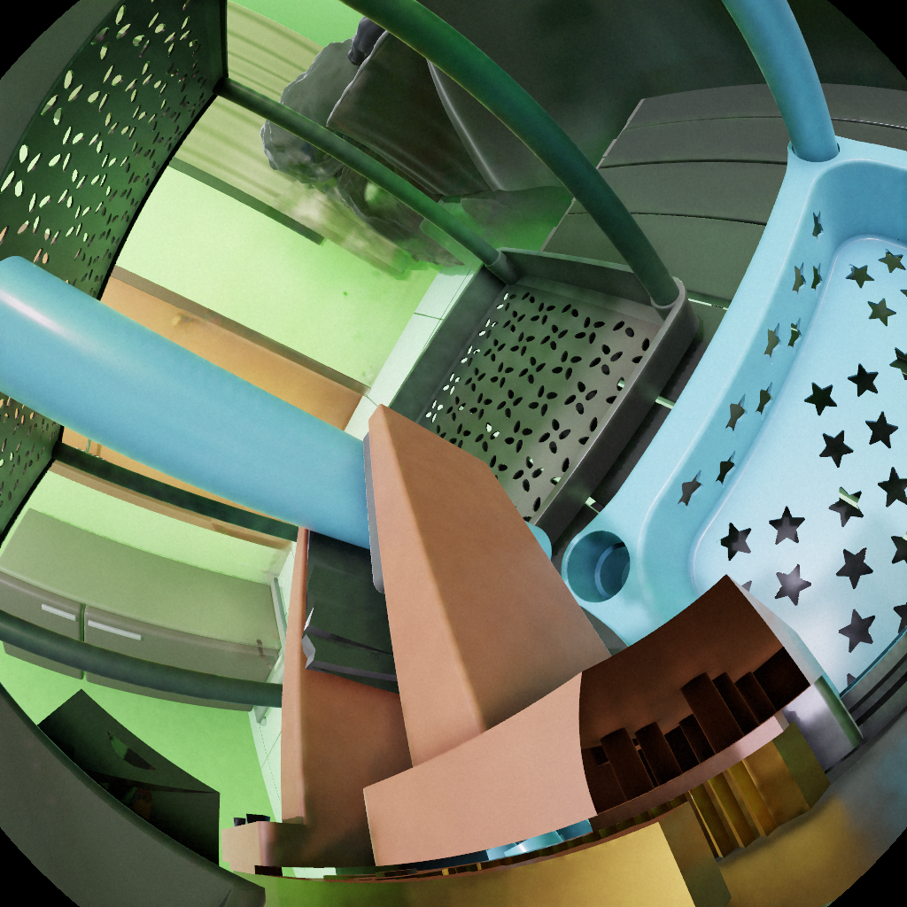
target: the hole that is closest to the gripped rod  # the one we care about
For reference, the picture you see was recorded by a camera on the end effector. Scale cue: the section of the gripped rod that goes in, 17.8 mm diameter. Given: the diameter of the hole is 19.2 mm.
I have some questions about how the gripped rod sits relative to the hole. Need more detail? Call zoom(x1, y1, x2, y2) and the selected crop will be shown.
zoom(300, 340, 710, 750)
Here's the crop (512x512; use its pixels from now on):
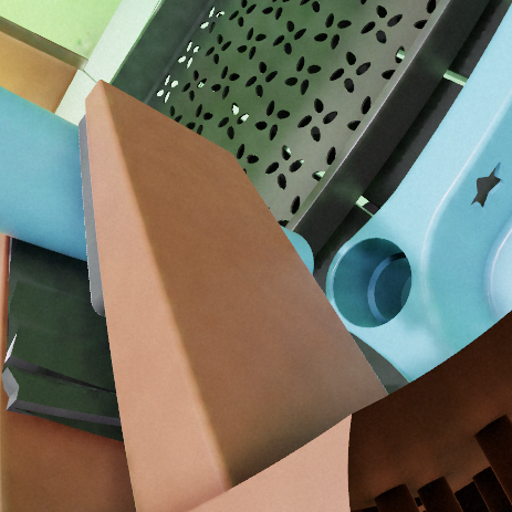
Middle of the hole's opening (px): (369, 282)
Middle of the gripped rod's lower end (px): (283, 272)
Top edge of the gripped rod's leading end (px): (295, 233)
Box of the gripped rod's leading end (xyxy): [252, 233, 316, 312]
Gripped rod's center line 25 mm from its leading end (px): (196, 240)
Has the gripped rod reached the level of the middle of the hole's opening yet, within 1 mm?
No
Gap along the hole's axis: 11.9 mm
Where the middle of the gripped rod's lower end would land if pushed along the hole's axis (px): (314, 279)
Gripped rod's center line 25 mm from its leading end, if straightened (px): (199, 250)
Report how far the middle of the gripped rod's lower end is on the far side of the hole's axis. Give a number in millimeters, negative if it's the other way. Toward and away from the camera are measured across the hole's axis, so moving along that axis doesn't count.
+14.5
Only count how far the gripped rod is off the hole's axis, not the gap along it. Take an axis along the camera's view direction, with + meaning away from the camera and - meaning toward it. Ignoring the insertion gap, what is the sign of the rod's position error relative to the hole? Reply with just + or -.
+
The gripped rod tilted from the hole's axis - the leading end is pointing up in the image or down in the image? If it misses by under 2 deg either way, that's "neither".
Down
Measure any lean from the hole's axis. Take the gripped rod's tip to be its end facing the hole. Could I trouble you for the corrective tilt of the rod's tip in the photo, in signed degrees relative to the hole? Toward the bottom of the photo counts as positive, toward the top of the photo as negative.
-3°
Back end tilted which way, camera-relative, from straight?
Away from the camera.
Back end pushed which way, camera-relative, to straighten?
Toward the camera.
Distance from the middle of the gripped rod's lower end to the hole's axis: 14.7 mm
